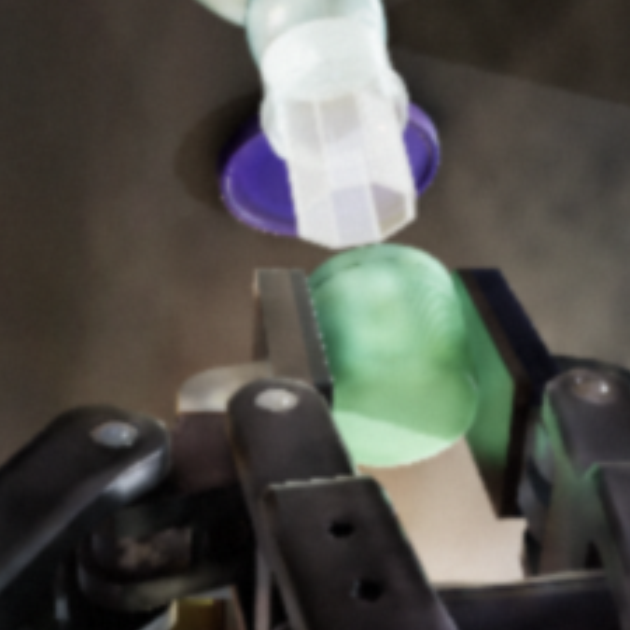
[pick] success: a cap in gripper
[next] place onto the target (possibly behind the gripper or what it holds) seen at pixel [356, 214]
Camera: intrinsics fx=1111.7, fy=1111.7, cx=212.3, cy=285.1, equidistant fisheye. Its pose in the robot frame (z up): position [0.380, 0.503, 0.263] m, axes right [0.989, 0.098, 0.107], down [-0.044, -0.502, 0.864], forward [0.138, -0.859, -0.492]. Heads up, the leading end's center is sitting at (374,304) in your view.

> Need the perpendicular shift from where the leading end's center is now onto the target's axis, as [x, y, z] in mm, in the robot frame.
[-0.6, 1.8, 0.0]

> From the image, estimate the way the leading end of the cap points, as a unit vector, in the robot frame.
[0.10, -0.29, -0.95]

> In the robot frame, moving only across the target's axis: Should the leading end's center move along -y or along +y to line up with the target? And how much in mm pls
2 mm +y

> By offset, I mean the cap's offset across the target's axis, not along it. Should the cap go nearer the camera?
Yes

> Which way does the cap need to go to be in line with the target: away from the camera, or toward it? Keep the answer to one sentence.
It needs to go toward the camera.

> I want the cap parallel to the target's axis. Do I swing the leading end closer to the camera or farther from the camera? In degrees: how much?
17.6° closer

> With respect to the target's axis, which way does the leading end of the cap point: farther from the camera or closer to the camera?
Farther
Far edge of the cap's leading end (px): (385,356)
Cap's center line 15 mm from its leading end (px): (388,376)
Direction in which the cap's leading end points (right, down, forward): [-0.03, -0.68, 0.73]
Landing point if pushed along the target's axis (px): (357,220)
